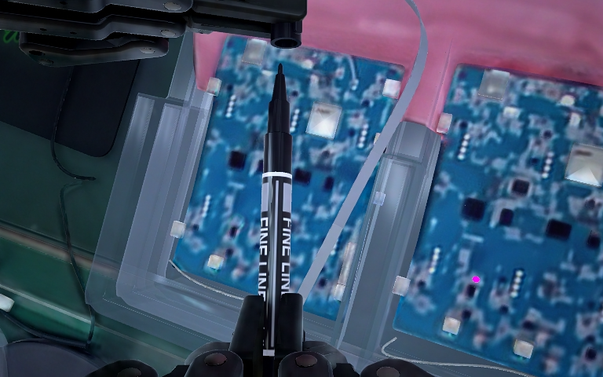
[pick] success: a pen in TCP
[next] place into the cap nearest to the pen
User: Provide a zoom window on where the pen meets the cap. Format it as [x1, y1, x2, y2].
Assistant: [210, 10, 350, 150]
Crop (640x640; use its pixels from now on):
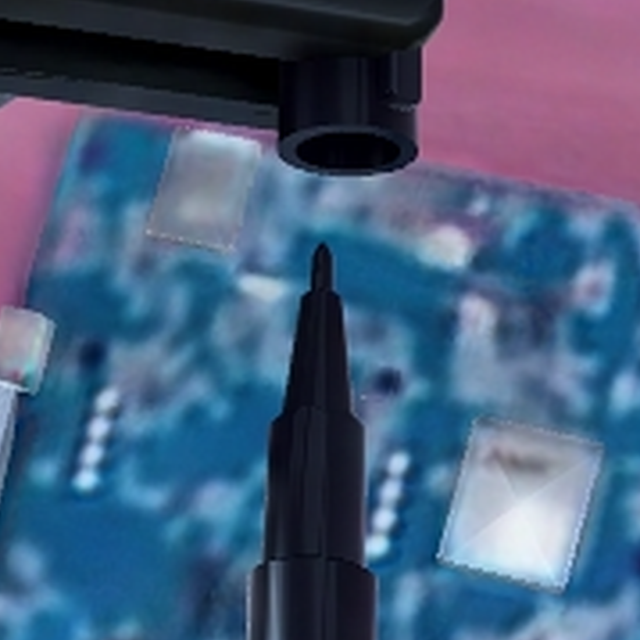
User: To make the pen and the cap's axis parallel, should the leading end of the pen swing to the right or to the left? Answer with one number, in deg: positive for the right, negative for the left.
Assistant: -0.4
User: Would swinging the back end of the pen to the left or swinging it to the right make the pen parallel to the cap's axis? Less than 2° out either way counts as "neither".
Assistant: neither
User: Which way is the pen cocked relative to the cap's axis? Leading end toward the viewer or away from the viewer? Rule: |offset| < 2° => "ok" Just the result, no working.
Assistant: Away
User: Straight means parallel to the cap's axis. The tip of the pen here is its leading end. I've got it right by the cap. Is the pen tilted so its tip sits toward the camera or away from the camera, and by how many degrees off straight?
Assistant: Tip away from the camera, 6.4°
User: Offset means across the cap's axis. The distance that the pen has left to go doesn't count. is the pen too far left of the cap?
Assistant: yes
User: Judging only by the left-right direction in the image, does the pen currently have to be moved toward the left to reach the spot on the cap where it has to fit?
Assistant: No
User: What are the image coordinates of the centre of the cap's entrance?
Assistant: (347, 150)
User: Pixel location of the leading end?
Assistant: (323, 243)
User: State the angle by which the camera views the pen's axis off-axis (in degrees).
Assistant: 64.9
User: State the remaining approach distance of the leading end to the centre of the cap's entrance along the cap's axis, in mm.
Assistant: 7 mm
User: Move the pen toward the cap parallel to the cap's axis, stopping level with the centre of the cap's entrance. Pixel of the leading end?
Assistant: (325, 148)
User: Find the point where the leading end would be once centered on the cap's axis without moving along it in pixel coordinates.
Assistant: (345, 245)
